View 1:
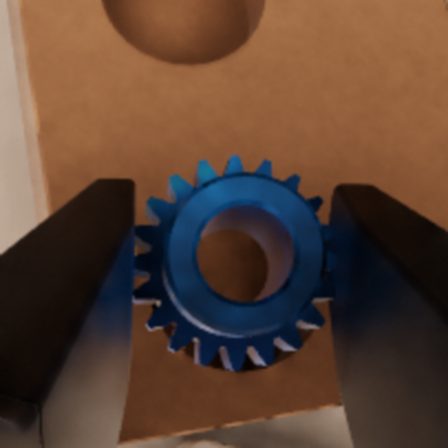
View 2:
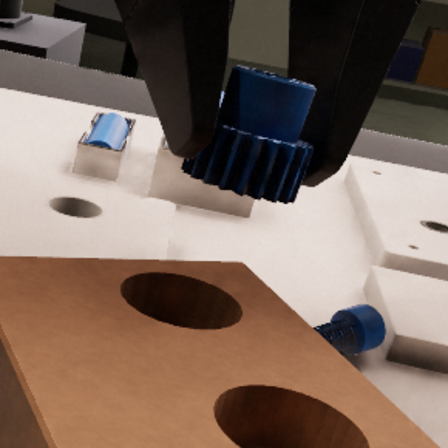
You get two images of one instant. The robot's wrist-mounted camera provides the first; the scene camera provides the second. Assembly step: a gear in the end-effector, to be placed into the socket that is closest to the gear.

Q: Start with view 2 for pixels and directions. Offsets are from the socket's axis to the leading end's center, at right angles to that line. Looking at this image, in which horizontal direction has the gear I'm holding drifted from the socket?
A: To the right.

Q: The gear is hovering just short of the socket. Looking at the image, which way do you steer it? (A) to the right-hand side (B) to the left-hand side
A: B

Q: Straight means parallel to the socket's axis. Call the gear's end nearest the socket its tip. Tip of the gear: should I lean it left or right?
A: Right.

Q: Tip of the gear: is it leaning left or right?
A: Left.

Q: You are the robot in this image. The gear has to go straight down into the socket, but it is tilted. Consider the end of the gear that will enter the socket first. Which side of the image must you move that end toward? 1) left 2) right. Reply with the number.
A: 2

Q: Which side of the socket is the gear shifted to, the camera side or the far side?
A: The far side, 5 mm.

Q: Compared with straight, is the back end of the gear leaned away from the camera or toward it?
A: Away from the camera

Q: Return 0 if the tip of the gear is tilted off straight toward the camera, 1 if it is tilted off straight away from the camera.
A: 0
